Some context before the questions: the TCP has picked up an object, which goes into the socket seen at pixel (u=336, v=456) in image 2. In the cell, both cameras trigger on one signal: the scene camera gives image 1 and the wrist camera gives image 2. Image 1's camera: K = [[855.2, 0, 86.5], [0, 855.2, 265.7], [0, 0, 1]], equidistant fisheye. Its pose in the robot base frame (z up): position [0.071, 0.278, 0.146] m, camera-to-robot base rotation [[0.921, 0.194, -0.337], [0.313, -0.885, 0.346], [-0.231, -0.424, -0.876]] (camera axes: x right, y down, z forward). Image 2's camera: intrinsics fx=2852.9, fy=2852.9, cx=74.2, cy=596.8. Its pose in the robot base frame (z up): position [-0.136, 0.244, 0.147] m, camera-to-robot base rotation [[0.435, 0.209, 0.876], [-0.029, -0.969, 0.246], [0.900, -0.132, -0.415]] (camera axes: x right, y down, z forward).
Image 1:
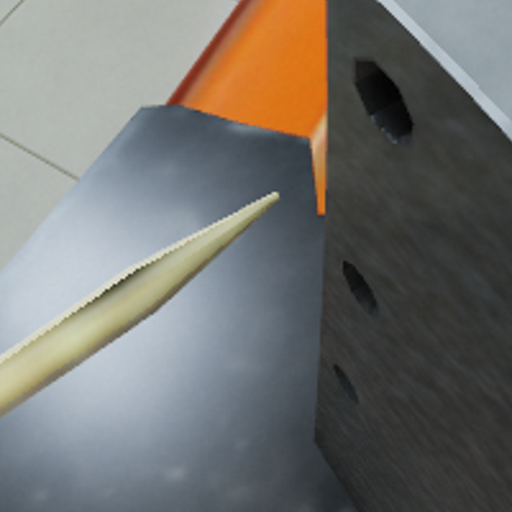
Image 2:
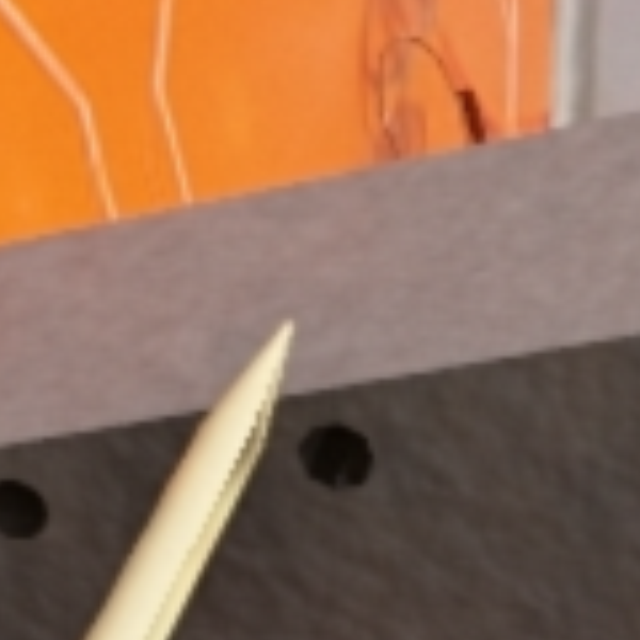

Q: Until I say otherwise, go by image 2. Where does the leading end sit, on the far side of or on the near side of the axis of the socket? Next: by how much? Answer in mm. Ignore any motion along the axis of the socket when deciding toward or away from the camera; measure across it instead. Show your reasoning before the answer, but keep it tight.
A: Image 2: leading end at [288, 325], socket at [336, 456]
Image 1: leading end at [277, 195], socket at [360, 289]
Let g be the gap along the axis, d the offset away from image 2's camera, and s the offset to the right in image 2
s ≈ -7.5 mm
In image 2 it looks -7.9 mm out along the axis: 0.55 g + 0.84 d + 0.03 s = -7.9
In image 1 it looks 2.0 mm out along the axis: 0.96 g + 0.09 d - 0.25 s = 2.0
Solving: g = 1.1 mm, d = -9.8 mm
Answer: 9.8 mm to the near side
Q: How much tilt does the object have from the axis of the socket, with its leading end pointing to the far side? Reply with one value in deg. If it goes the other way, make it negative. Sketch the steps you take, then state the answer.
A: If it were straight, the object would be seen about 31° from end-on
It's seen about 36° from end-on
Its tail end leans 36 - 31 = 5° to the far side, so its leading end points to the near side
Answer: -5
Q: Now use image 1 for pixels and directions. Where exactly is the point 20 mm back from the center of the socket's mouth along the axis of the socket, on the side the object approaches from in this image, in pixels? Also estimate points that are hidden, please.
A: [171, 403]
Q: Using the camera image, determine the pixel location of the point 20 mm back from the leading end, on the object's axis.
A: [107, 314]
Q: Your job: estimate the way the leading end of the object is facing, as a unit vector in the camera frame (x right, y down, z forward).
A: [0.82, -0.57, -0.03]
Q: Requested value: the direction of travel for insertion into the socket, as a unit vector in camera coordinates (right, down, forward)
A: [0.87, -0.50, 0.01]
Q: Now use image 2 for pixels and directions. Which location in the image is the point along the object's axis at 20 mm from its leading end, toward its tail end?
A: [211, 473]
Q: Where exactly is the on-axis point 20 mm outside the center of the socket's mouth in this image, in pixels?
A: [279, 594]
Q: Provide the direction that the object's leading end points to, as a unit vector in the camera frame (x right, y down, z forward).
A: [0.33, -0.60, 0.73]
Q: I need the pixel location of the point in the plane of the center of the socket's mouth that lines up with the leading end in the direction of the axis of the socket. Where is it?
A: [291, 319]
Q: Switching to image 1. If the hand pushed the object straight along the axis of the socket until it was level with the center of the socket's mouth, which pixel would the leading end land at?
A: [286, 189]
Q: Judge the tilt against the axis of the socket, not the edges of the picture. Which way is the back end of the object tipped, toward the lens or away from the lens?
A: Away from the lens
